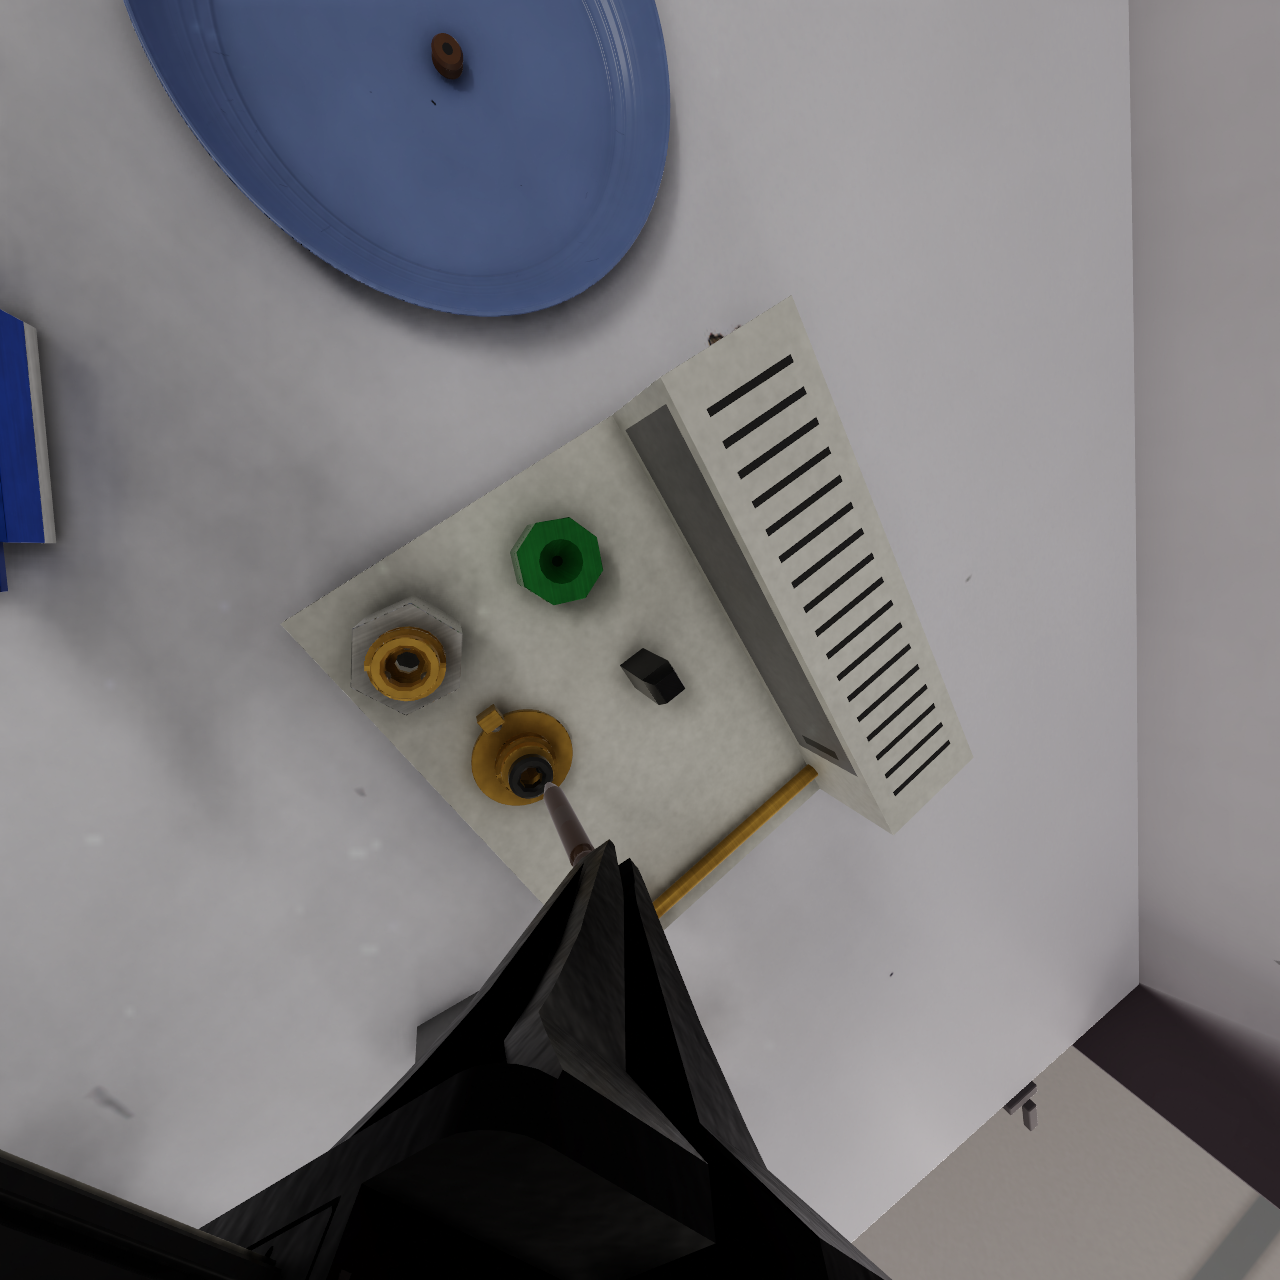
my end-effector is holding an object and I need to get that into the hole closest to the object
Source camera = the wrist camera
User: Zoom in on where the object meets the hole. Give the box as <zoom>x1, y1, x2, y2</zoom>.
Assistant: <zoom>490, 740, 590, 840</zoom>
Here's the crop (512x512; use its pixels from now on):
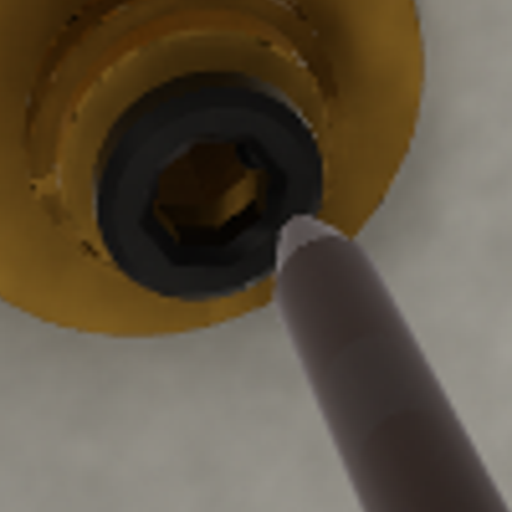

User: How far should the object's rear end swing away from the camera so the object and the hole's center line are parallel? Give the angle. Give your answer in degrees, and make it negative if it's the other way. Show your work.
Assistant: Leading end at (301, 236)
30 mm back along its center line: (378, 394)
If it were straight, that would be at (389, 433)
The difference has a component of 38.2 px closer to the camera
At about 13.31 px/mm, that's 38.2 / 13.31 = 2.9 mm
Its rear end leans asin(2.9 / 30) = 6° that way, so its leading end points farther from the camera
Final answer: +6

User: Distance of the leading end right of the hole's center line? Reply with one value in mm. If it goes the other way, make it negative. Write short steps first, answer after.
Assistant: Leading end at (301, 236), hole at (214, 200)
Gap along the axis ≈ 9.2 mm
Pushed straight in, it lands at (279, 186)
Its miss has a component of 65.7 px right
Scale that way ≈ 13.08 px/mm
Offset = 65.7 / 13.08 = 5.0 mm
Final answer: +5.0

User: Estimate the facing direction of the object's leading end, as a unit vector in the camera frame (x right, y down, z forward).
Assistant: [-0.34, -0.08, 0.94]
